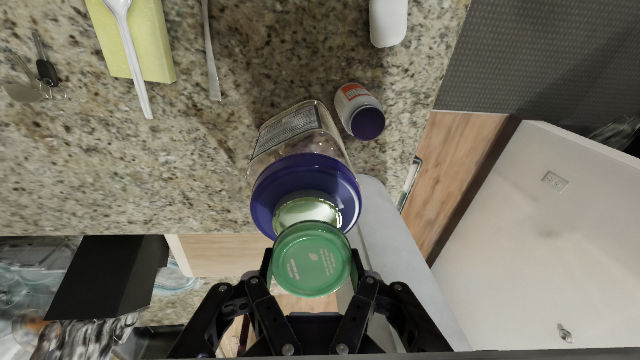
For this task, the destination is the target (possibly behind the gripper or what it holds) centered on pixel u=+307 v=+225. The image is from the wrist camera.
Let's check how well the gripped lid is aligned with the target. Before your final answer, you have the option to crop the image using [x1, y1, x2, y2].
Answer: [250, 180, 380, 310]
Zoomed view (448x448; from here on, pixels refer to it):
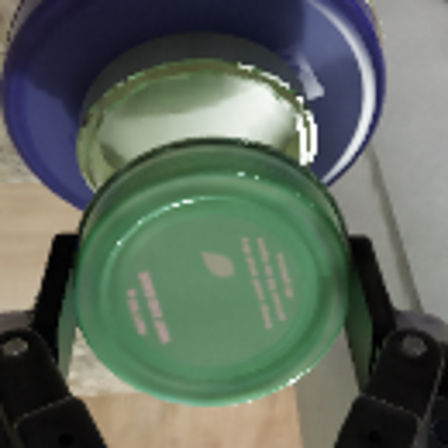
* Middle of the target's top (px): [198, 155]
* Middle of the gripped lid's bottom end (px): [212, 259]
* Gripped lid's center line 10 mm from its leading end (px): [213, 283]
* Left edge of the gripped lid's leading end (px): [74, 269]
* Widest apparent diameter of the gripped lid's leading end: 276 px
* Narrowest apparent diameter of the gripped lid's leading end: 237 px
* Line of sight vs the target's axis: 47°
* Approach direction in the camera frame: [-0.09, -0.57, 0.81]
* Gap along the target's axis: 2.58 cm
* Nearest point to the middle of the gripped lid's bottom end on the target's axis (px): [202, 230]
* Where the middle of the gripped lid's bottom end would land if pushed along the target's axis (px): [207, 184]
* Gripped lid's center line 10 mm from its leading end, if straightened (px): [214, 293]
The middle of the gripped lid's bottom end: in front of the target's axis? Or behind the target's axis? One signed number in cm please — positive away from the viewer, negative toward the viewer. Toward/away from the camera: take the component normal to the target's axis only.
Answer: 1.22
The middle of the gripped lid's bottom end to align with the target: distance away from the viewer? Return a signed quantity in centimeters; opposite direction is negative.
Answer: -1.22
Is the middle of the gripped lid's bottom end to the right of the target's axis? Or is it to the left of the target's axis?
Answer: Right
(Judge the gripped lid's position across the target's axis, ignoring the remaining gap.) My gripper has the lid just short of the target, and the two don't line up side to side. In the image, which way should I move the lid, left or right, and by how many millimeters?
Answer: Left, 2.2 mm
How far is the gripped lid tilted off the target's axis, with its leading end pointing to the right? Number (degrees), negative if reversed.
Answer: 2
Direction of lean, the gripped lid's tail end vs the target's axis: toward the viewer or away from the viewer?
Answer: Toward
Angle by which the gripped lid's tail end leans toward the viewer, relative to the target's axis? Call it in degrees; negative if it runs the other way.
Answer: 19
